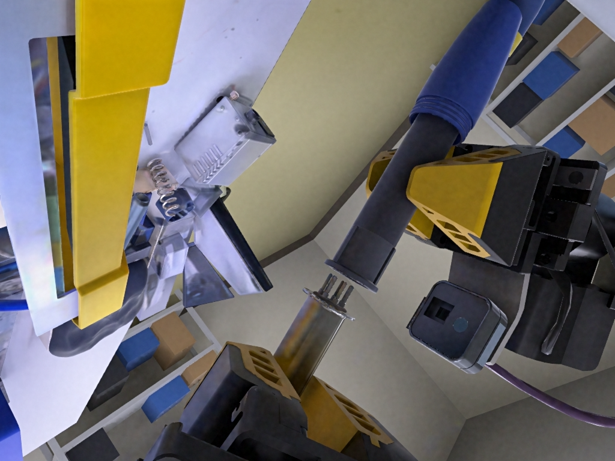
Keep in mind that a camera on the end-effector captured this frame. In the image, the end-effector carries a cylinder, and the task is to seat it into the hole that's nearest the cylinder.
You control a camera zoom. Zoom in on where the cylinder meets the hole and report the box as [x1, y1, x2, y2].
[240, 230, 410, 400]
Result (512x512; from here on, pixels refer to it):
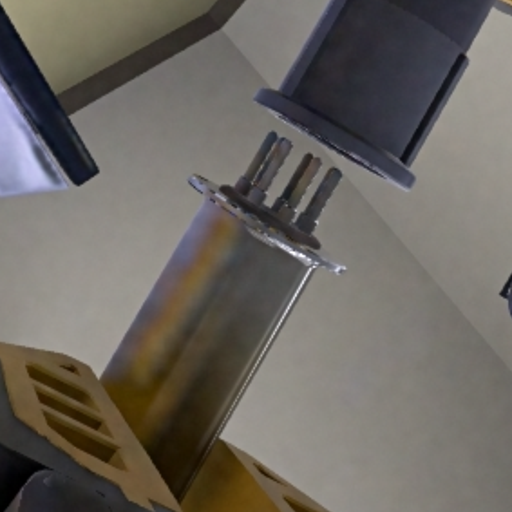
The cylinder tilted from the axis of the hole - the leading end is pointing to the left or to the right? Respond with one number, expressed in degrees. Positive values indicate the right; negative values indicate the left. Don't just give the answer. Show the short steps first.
Leading end at (308, 151)
50 mm back along its center line: (148, 426)
If it were straight, that would be at (147, 427)
The difference has a component of 0.1 px to the right
At about 6.43 px/mm, that's 0.1 / 6.43 = 0.0 mm
Its rear end leans asin(0.0 / 50) = 0° that way
Final answer: 0
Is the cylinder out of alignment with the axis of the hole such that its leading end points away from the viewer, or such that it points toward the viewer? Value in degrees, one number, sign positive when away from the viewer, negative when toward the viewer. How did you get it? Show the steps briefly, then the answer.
If it were straight, the cylinder would be seen about 89° from end-on
It's seen about 90° from end-on
Its rear end leans 90 - 89 = 1° away from the viewer, so its leading end points toward the viewer
Final answer: -1
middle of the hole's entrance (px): (329, 145)
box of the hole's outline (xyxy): [275, 113, 385, 178]
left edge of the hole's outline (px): (274, 112)
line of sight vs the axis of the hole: 88 degrees
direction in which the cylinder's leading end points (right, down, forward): [0.51, -0.86, 0.07]
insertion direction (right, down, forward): [0.51, -0.85, 0.08]
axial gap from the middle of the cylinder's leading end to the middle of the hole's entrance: 2.9 mm
